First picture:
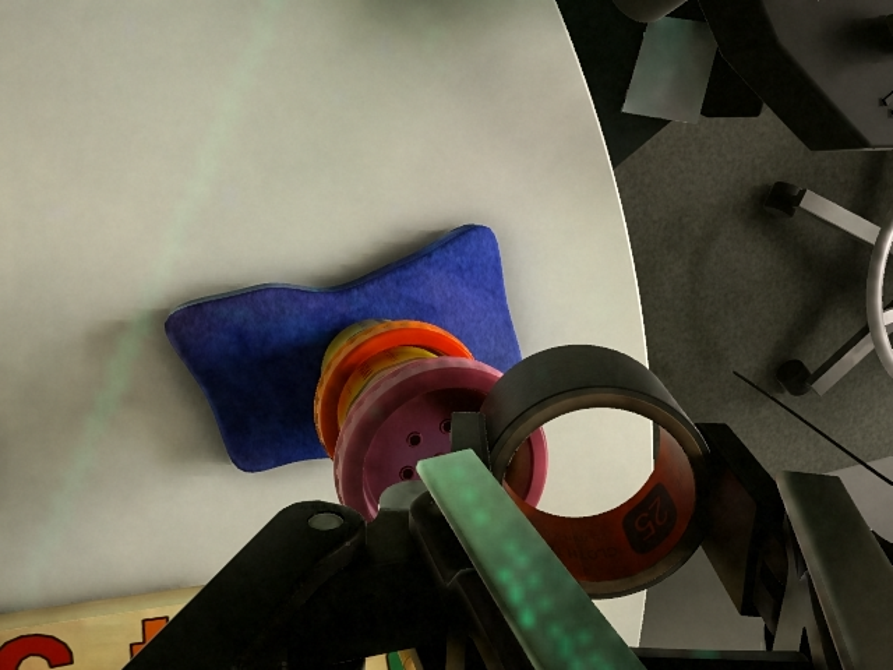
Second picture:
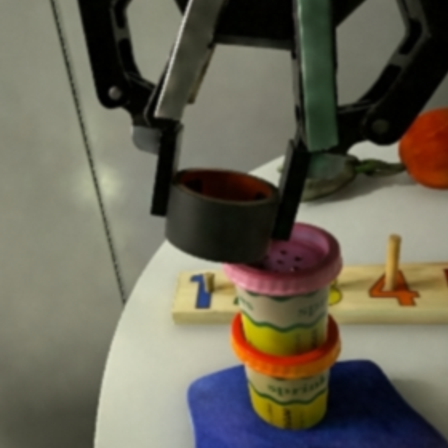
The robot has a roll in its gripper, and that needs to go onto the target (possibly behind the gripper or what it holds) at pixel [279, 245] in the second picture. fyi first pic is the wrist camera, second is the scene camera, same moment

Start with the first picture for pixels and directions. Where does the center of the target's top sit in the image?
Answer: x=449, y=472
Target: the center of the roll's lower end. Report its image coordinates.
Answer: x=576, y=441
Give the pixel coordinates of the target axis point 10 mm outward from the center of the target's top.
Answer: x=461, y=488
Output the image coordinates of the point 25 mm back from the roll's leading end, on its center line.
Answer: x=597, y=495
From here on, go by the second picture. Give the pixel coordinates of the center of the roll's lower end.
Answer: x=215, y=238
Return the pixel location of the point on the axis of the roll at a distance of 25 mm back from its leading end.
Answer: x=225, y=185
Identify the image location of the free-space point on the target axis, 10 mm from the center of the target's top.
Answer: x=278, y=226
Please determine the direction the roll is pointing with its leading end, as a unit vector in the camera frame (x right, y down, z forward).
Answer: [-0.07, 0.90, 0.42]
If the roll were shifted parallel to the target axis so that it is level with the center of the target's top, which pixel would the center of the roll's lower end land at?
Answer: x=217, y=257
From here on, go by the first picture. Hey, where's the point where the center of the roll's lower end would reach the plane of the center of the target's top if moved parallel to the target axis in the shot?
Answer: x=558, y=428
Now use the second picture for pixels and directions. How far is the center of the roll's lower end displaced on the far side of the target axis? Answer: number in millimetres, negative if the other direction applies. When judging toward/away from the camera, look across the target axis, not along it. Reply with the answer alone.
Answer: -7.3
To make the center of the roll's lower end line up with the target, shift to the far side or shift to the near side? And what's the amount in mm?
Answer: far side, 7.3 mm
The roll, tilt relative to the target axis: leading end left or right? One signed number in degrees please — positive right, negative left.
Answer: -15
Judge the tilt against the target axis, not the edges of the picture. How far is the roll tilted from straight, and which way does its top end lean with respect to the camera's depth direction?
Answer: 5 degrees, top end away from the camera
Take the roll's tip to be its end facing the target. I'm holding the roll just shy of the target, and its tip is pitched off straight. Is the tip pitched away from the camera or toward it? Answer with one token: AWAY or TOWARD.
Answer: TOWARD
